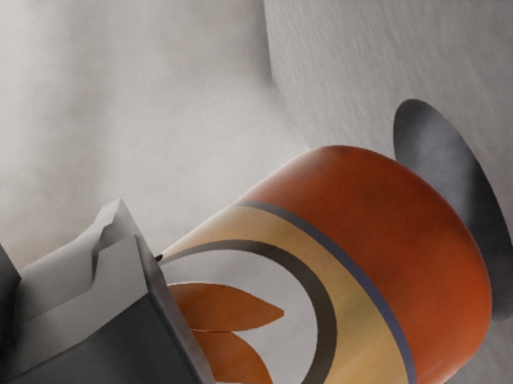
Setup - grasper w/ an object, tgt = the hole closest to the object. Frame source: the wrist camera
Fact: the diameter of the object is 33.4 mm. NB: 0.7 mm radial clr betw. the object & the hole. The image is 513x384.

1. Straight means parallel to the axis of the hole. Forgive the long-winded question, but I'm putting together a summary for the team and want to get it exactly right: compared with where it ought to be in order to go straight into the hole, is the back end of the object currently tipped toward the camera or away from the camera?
Toward
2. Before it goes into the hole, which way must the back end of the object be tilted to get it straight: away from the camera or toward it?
The back end must be tilted 22° away from the camera.
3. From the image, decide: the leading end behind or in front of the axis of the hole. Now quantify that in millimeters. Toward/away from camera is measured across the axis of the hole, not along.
14.8 mm in front
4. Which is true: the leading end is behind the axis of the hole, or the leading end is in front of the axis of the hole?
in front
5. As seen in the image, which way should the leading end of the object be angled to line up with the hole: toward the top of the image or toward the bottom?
bottom
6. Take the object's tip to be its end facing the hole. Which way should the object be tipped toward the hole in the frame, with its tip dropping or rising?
dropping
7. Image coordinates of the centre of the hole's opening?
(449, 211)
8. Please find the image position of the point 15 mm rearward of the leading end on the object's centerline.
(311, 311)
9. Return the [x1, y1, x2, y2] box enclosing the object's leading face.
[302, 140, 499, 343]
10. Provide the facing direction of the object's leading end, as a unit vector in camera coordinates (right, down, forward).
[0.77, -0.55, 0.33]
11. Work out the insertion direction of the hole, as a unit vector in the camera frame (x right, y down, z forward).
[0.92, -0.39, -0.05]
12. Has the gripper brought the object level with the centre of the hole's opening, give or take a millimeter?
no
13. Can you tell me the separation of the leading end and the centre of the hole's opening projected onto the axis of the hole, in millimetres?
13.5
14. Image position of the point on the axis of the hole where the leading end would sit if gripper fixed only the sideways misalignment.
(363, 247)
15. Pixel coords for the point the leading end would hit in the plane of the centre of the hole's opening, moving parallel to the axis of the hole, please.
(490, 204)
